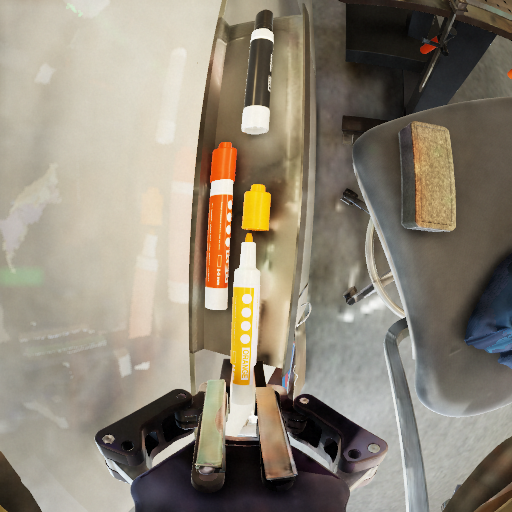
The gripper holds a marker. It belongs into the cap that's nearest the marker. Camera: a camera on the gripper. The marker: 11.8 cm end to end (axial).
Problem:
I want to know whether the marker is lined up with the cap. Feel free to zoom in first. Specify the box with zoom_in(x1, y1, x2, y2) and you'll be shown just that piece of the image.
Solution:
zoom_in(190, 210, 290, 310)
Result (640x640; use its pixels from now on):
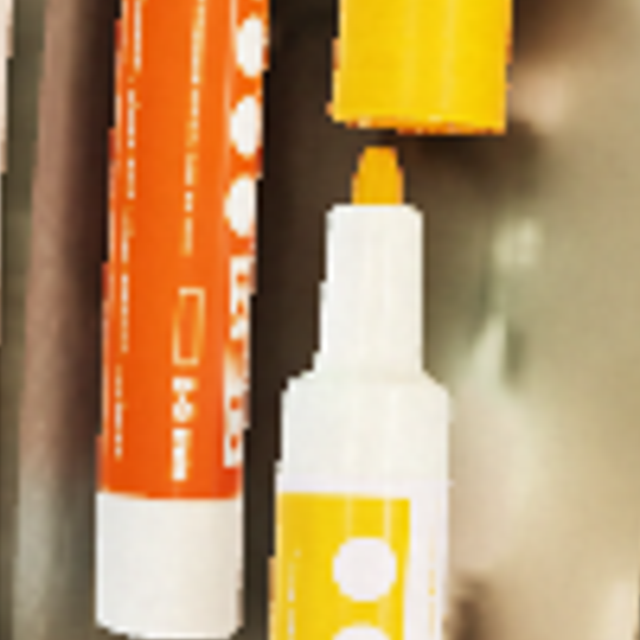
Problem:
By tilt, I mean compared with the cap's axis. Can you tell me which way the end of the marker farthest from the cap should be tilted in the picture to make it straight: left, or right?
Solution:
Left
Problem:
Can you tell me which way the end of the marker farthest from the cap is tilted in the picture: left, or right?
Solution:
Right
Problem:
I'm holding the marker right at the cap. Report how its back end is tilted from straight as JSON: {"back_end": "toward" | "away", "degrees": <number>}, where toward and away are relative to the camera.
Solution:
{"back_end": "toward", "degrees": 9}
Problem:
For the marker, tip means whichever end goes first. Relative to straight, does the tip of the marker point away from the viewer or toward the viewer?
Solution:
away
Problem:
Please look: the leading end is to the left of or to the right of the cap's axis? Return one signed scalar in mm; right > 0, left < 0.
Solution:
-3.7
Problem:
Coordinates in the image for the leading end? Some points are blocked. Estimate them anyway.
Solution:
(379, 151)
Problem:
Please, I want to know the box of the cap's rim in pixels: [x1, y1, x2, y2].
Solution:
[350, 118, 483, 131]
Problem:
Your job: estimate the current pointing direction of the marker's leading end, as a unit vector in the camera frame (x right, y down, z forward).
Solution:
[0.04, -0.99, 0.12]
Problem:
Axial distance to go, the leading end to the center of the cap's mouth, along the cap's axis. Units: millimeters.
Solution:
3.0 mm
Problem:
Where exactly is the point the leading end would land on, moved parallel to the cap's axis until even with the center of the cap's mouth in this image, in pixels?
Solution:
(381, 122)
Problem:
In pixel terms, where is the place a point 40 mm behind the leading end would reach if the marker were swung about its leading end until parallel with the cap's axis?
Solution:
(353, 531)
